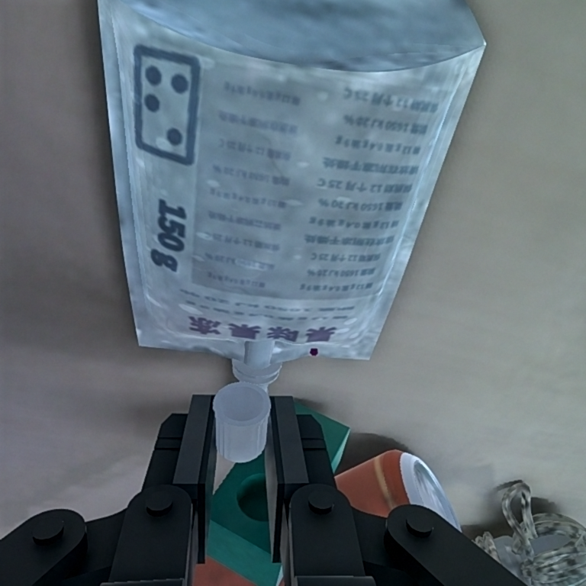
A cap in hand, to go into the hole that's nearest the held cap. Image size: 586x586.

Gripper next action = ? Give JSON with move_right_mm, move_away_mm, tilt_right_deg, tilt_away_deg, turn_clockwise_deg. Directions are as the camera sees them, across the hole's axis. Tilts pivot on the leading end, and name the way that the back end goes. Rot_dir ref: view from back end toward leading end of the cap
{"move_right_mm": 9.1, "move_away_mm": 0.9, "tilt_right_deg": 4, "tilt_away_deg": 2, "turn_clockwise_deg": 0}
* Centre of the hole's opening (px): (263, 496)
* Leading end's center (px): (240, 443)
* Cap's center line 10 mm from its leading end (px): (241, 420)
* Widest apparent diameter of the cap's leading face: 50 px
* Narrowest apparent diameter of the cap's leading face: 42 px
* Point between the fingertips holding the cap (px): (241, 439)
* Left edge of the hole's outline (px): (236, 492)
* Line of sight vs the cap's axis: 36°
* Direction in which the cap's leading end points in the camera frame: [-0.08, 0.80, 0.59]
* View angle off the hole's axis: 33°
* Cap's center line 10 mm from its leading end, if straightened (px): (243, 420)
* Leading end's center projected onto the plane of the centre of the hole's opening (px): (233, 494)
